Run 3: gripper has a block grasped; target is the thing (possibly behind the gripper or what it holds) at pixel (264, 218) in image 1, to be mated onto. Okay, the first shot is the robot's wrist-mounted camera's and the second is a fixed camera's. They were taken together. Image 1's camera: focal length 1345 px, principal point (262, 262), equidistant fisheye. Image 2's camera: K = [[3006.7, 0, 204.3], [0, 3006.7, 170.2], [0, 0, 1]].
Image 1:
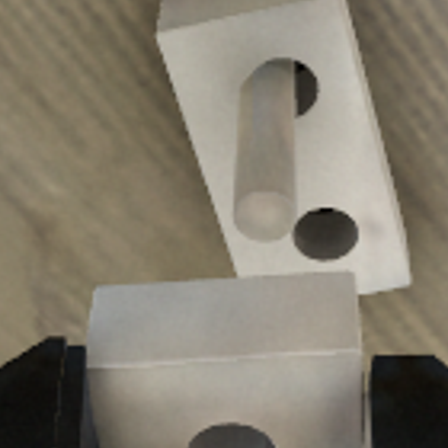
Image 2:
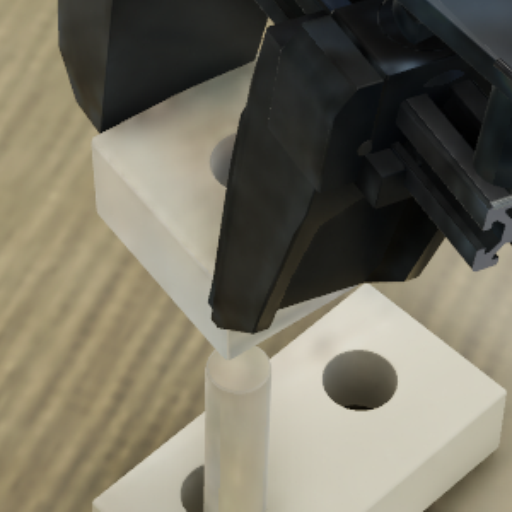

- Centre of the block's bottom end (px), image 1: (235, 372)
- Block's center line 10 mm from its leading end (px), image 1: (233, 428)
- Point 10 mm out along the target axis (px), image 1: (263, 261)
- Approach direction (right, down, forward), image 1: [0.01, -0.61, 0.79]
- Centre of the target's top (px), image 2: (238, 366)
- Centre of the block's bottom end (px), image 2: (252, 235)
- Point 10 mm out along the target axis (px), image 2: (239, 322)
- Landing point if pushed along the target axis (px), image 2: (247, 383)
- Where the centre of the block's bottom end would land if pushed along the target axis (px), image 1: (242, 216)
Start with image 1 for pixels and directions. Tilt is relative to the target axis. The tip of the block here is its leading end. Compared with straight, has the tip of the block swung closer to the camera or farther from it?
farther
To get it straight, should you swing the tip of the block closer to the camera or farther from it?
closer
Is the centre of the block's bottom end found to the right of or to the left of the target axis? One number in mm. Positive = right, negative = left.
-3
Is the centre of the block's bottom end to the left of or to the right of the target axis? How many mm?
Left, 3 mm
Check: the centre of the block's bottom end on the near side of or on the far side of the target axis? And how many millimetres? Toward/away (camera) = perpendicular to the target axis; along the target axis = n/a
0 mm
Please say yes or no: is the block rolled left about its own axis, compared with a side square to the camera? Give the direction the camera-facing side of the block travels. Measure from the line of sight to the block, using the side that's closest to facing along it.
Yes
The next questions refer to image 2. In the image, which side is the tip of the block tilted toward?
Right
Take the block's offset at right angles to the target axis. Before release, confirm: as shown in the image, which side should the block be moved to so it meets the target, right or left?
Left
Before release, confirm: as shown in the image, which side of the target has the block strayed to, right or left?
Right
